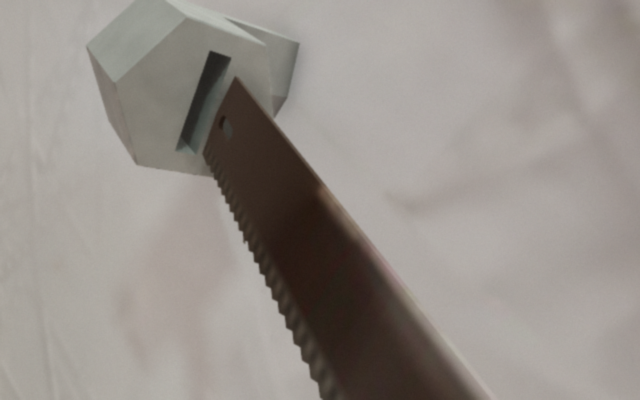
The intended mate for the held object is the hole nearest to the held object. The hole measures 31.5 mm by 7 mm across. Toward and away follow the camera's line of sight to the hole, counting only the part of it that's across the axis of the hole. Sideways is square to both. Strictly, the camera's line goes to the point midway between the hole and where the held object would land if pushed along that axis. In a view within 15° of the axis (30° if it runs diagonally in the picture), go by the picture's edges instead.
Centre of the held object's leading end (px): (218, 114)
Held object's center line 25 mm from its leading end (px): (241, 151)
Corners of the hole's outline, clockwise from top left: (209, 50), (231, 57), (196, 155), (174, 151)
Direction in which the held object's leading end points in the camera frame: [-0.39, -0.51, 0.77]
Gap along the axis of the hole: 3 mm
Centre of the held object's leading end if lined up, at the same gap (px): (206, 109)
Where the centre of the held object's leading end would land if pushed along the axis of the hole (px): (214, 110)
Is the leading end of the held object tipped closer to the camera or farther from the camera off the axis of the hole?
Farther
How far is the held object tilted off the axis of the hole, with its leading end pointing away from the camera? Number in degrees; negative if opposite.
6
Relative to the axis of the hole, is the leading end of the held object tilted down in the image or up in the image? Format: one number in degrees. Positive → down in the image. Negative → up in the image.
-6
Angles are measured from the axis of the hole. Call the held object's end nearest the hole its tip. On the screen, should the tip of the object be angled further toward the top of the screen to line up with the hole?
No
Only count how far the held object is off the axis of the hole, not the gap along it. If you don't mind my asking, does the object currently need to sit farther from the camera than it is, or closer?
closer
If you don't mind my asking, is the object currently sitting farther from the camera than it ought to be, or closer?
farther
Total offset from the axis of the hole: 4 mm
